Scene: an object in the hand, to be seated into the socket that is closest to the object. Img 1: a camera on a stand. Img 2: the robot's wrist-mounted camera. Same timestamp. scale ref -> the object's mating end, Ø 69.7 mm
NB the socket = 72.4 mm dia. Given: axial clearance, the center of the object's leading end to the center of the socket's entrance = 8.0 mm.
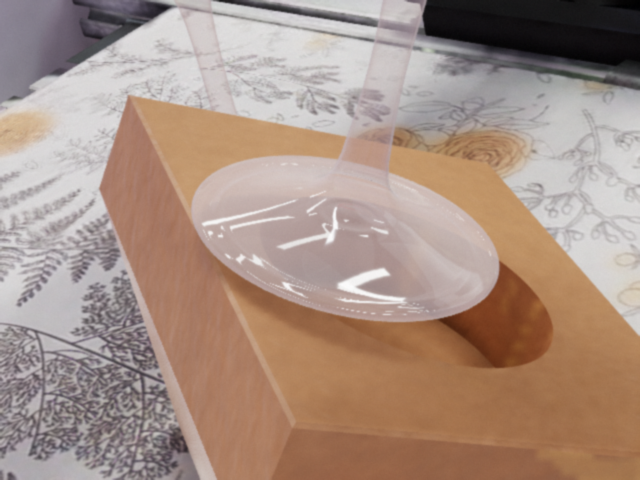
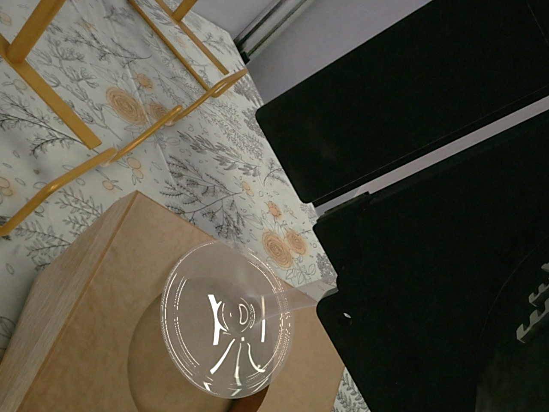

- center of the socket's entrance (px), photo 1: (408, 275)
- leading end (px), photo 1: (345, 236)
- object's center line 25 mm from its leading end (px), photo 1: (370, 136)
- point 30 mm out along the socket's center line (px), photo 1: (456, 163)
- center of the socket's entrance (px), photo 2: (206, 358)
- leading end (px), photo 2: (230, 316)
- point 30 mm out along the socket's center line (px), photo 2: (241, 362)
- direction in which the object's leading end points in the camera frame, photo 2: [-0.60, 0.29, 0.74]
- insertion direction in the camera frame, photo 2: [-0.56, 0.18, 0.81]
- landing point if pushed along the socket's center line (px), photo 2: (221, 316)
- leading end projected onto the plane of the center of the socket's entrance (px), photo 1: (333, 267)
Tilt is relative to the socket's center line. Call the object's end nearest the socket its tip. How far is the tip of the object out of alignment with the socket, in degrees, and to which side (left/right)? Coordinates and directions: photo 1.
7 degrees, right
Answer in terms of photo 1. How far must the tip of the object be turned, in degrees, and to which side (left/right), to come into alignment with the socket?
7 degrees, left
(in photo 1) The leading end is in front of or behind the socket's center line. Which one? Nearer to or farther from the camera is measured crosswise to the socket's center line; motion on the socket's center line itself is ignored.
in front
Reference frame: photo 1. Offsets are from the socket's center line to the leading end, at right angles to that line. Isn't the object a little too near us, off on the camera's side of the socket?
Yes
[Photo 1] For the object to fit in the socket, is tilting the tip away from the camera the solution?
No
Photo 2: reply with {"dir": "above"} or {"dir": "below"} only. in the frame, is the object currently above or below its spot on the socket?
{"dir": "above"}
